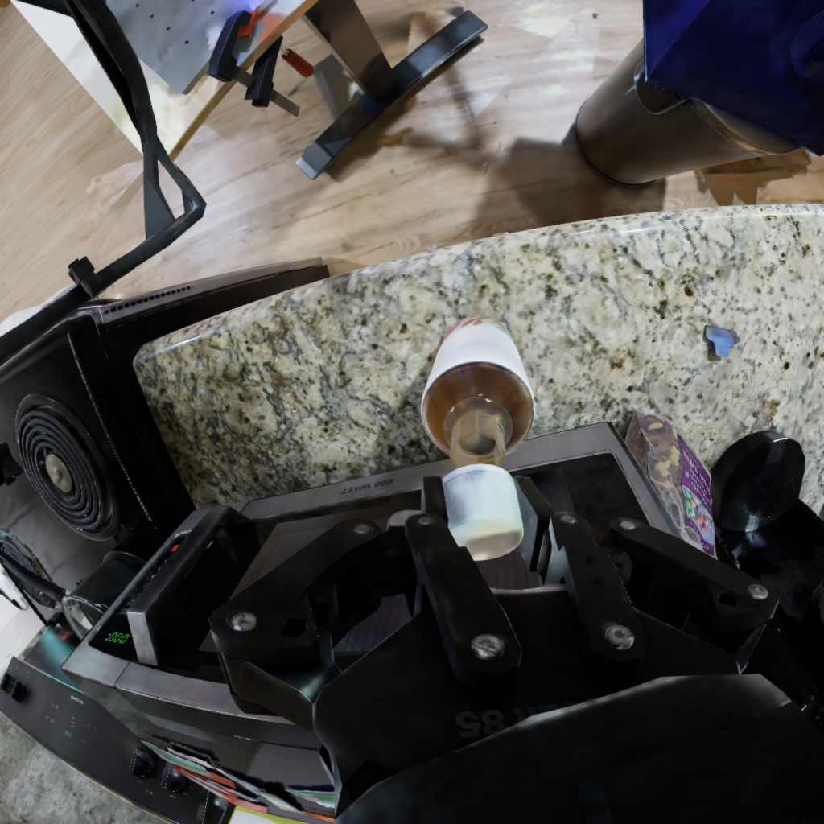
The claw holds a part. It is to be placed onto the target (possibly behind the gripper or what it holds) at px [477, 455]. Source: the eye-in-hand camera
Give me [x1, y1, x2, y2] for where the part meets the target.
[380, 360, 590, 570]
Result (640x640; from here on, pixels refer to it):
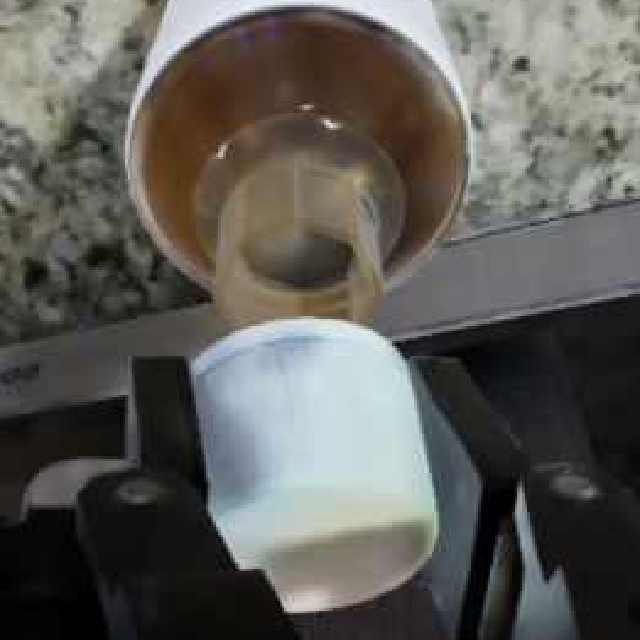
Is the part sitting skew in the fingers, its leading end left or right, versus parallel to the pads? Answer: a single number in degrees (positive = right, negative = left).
0
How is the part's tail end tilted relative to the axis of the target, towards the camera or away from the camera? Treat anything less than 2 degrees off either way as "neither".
away
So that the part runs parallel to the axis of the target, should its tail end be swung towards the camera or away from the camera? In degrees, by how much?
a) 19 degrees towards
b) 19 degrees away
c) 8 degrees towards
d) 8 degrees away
a
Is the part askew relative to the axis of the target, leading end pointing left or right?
left
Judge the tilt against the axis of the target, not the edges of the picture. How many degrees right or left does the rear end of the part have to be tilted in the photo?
5° left.
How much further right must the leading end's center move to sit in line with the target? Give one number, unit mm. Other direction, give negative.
+0.4
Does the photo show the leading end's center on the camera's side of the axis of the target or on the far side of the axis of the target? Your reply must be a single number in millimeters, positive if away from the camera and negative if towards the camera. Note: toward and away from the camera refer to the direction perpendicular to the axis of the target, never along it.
-0.3
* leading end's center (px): (294, 395)
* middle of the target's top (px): (298, 293)
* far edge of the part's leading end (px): (290, 463)
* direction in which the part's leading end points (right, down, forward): [0.01, -0.66, 0.75]
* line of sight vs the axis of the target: 29 degrees
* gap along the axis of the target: 27.9 mm
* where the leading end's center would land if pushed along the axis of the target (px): (295, 291)
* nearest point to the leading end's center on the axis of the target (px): (297, 397)
